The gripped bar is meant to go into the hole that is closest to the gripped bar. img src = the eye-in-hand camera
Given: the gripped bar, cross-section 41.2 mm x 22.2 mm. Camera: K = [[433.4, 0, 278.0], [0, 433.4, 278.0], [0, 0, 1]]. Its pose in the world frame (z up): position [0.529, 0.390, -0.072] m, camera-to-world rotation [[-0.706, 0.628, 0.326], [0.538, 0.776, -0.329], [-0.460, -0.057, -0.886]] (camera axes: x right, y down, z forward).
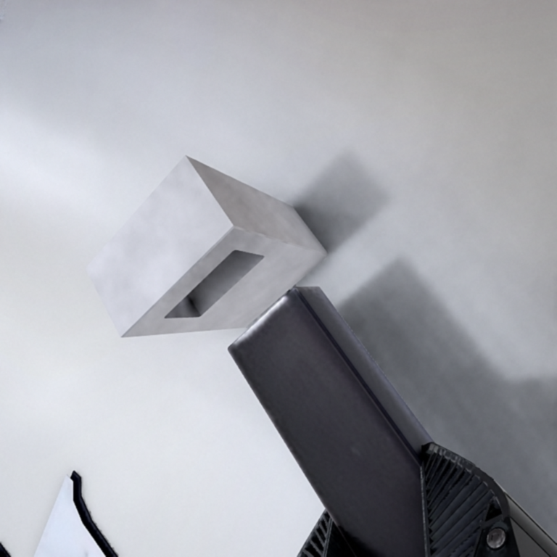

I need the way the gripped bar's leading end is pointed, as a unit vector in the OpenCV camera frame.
[-0.55, -0.77, 0.32]
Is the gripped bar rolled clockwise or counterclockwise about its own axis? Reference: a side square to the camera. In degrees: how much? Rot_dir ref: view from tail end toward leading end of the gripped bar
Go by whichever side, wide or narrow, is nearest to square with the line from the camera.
Counterclockwise, 28 degrees
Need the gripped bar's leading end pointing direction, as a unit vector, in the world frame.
[0.01, -1.00, 0.01]
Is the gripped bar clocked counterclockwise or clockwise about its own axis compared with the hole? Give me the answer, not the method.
Counterclockwise
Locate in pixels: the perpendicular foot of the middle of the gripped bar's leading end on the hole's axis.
(243, 331)
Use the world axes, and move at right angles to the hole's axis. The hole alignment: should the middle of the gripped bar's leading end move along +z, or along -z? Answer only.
+z
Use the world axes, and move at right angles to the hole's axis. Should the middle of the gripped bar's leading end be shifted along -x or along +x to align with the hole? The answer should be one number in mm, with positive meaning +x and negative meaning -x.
+9.7
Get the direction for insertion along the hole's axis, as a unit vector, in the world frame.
[0.00, -1.00, 0.00]
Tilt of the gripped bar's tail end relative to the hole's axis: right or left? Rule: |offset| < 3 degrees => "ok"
ok
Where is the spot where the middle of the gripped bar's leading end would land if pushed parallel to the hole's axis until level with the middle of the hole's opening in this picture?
(244, 273)
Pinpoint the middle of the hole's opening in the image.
(215, 286)
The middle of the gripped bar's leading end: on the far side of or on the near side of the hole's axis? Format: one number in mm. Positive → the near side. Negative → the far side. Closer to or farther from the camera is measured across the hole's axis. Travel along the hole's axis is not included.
-4.8
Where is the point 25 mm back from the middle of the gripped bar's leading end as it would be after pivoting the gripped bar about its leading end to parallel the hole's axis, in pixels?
(306, 367)
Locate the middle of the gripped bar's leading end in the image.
(272, 316)
